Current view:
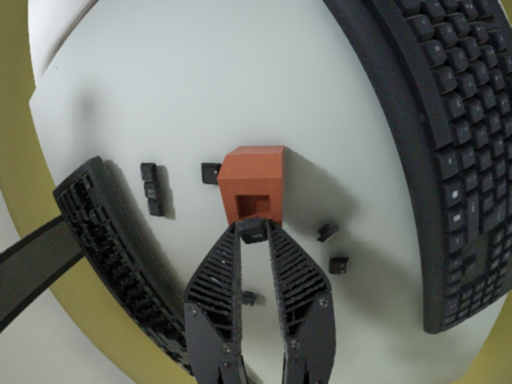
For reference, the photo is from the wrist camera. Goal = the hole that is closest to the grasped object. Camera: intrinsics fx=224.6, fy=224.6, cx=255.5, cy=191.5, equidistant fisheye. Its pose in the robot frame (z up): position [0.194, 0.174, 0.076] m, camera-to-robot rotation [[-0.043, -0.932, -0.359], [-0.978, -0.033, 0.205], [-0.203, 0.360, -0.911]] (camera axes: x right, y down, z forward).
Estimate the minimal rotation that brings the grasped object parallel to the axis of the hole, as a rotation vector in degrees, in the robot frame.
[-8, 1, -2]
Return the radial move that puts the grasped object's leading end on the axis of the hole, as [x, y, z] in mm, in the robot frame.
[9.8, -1.1, 3.2]
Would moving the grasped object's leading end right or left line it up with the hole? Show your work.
Leading end at (252,223), hole at (253,207)
Gap along the axis ≈ 3.1 mm
Pushed straight in, it lands at (253,219)
Its miss has a component of 1.7 px right
Scale that way ≈ 1.64 px/mm
Offset = 1.7 / 1.64 = 1.0 mm
So: left
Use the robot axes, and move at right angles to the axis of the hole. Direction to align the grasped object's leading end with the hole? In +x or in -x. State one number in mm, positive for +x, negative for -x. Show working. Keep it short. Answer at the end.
Move right ≈ -1.1 mm, along [-0.17, -0.97, -0.15]
Move away from the camera ≈ -10.3 mm, along [-0.93, 0.21, -0.29]
x: -1.1 × -0.17 + -10.3 × -0.93 = 9.8 mm
So: 9.8
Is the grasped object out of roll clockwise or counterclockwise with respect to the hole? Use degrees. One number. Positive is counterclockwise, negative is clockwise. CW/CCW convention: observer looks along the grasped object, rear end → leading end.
8
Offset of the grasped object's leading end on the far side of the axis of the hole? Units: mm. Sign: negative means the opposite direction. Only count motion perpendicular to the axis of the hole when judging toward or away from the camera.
10.3
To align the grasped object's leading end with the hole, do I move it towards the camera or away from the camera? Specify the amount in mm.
10.3 mm towards
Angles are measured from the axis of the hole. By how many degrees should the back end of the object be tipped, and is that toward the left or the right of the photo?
8°, toward the left.
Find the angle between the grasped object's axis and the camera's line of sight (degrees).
48
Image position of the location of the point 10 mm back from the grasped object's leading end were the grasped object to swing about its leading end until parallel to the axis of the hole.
(251,235)
